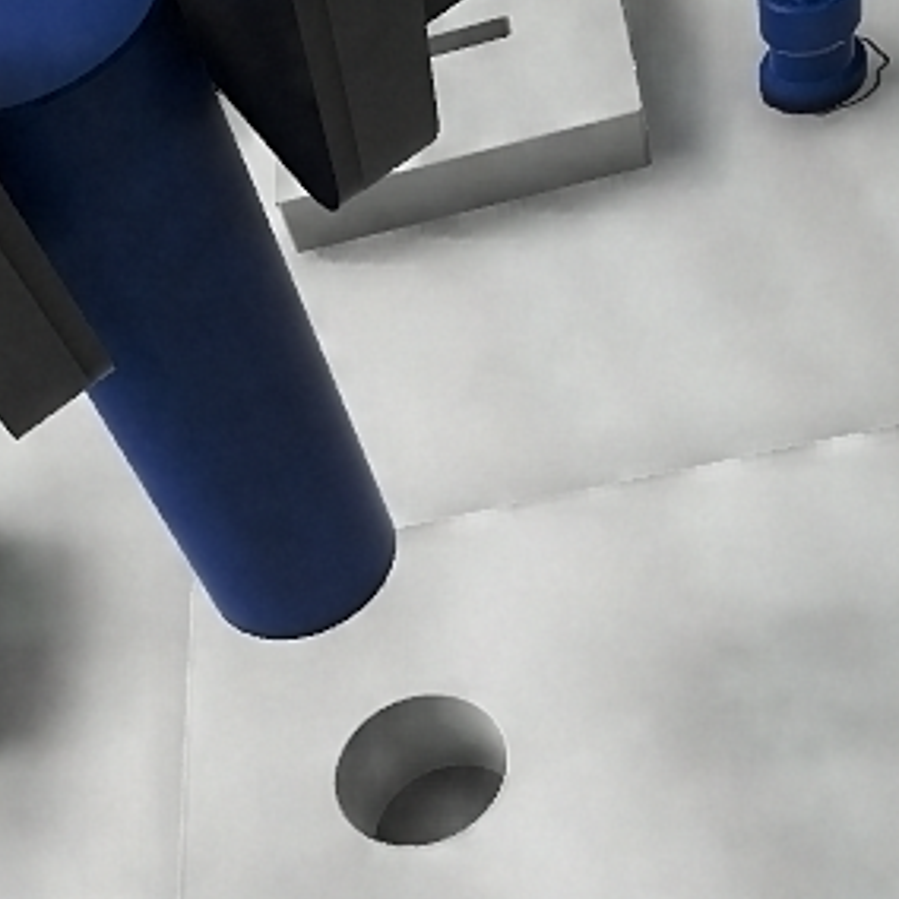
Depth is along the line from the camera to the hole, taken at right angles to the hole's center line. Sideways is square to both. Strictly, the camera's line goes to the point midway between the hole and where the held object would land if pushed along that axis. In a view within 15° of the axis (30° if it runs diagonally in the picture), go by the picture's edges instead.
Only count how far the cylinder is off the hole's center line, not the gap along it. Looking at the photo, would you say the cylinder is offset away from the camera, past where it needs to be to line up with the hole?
Yes
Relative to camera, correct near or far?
Near
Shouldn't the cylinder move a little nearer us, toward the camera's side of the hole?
Yes
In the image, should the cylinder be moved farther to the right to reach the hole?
Yes
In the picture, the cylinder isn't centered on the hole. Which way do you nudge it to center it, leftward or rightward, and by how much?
Rightward, 1.1 mm
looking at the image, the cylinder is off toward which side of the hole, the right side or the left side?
the left side
